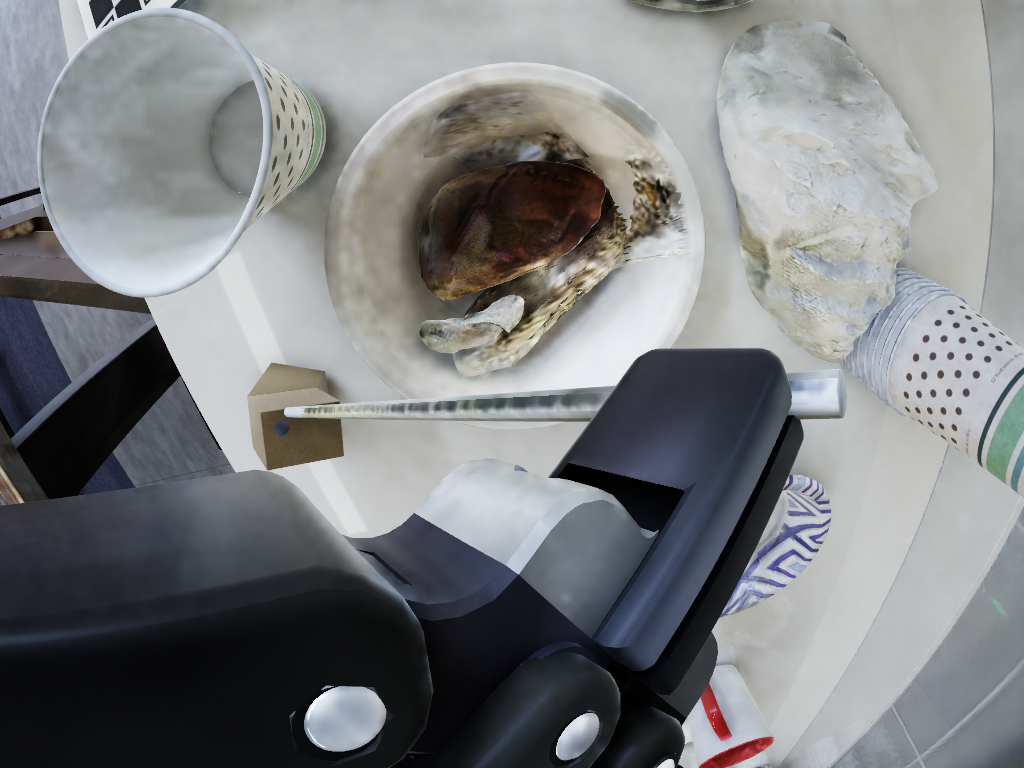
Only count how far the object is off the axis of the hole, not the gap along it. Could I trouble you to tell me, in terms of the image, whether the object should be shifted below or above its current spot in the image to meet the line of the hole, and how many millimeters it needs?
Below, 7.5 mm
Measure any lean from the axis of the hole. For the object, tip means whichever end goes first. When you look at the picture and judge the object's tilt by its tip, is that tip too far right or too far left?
The tip is too far left.
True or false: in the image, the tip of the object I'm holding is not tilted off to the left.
False
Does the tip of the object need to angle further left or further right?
Further right
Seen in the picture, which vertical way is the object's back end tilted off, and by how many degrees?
Up, 12°
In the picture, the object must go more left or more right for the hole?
More left
